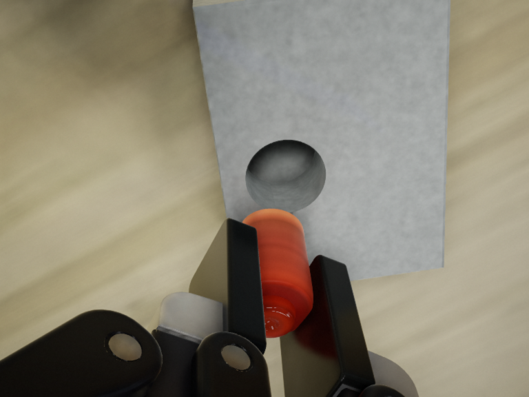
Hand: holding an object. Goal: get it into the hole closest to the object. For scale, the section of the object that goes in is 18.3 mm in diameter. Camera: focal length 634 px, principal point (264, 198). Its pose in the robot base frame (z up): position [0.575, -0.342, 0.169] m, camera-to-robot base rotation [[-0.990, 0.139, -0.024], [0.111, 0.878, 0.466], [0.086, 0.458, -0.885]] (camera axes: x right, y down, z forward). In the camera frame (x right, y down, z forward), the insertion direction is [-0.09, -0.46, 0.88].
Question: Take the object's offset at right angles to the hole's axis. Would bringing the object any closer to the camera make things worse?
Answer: No

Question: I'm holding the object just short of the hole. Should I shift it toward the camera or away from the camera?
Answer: I should shift it toward the camera.

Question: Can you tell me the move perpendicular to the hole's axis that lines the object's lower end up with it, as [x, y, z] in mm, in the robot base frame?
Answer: [-5.1, -12.9, 0.0]

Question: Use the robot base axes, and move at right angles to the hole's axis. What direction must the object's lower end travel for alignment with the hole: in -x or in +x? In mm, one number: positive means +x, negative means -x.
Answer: -5

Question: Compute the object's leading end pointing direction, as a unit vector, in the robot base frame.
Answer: [-0.13, -0.22, -0.97]

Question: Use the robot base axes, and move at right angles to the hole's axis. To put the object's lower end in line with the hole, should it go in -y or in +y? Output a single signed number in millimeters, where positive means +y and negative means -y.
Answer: -13

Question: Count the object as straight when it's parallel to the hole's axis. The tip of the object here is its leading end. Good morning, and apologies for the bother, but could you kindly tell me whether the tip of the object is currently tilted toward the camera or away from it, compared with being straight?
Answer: Toward

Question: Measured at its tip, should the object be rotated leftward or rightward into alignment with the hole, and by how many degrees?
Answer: Leftward, 9°

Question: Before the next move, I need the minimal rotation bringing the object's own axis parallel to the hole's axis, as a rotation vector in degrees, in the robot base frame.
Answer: [13, -7, 0]
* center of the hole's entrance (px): (285, 177)
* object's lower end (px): (271, 231)
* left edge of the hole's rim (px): (246, 186)
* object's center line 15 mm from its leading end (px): (270, 277)
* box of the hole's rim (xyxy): [245, 139, 326, 212]
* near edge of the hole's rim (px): (278, 140)
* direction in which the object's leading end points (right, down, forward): [0.02, -0.65, 0.76]
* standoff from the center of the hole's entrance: 2 mm
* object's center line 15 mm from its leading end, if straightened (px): (277, 265)
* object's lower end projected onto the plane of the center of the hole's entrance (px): (270, 227)
